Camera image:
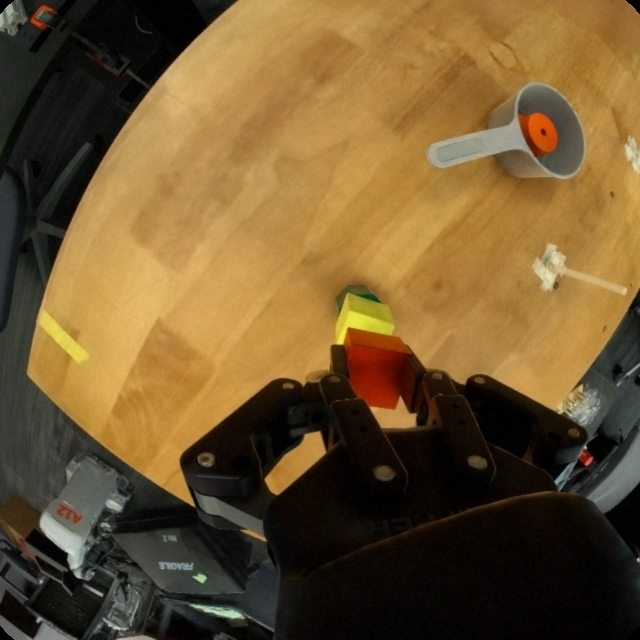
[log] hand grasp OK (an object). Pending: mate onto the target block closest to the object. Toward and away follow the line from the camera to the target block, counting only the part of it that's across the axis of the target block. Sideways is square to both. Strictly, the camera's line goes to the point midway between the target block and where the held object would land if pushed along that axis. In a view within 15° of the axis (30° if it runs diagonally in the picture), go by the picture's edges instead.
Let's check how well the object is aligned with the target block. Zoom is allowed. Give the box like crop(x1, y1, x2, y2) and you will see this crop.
crop(260, 250, 410, 400)
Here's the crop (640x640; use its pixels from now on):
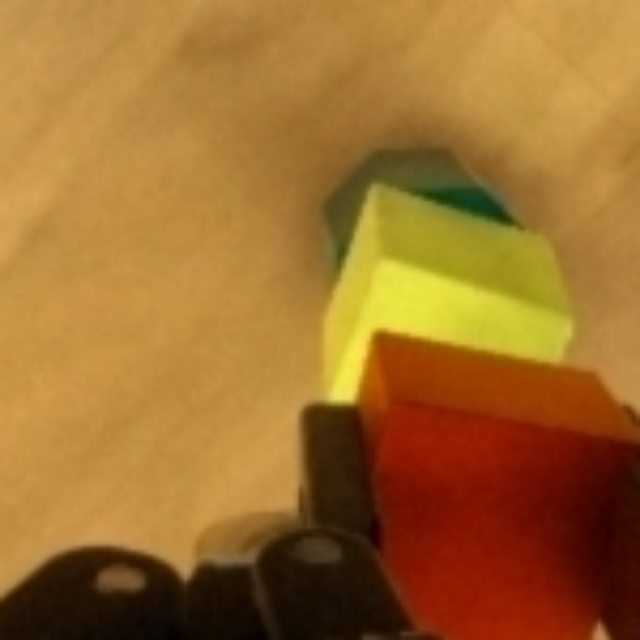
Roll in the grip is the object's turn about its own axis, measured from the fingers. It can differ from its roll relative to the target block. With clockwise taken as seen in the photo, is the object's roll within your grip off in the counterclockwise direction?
No
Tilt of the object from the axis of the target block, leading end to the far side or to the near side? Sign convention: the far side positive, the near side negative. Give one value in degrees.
+1
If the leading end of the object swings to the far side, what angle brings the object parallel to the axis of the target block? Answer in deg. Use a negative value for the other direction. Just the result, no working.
-1
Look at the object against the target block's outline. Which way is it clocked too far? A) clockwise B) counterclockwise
B
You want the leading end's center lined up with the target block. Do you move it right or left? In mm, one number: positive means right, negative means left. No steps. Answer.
+4
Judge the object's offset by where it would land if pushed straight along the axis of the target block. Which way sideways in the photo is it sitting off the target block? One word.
left
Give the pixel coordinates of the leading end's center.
[459, 457]
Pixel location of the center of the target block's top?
[450, 368]
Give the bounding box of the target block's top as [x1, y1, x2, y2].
[319, 255, 579, 473]
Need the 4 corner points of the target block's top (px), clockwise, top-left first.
[378, 255], [579, 318], [515, 473], [319, 417]
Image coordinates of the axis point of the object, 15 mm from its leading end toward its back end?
[478, 504]
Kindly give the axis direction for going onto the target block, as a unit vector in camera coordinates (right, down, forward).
[-0.02, -0.30, 0.95]
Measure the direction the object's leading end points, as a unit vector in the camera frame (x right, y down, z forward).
[-0.02, -0.28, 0.96]
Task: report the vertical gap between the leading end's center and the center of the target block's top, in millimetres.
32
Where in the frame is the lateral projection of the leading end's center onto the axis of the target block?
[487, 448]
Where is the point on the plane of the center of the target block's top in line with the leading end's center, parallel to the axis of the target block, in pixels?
[426, 375]
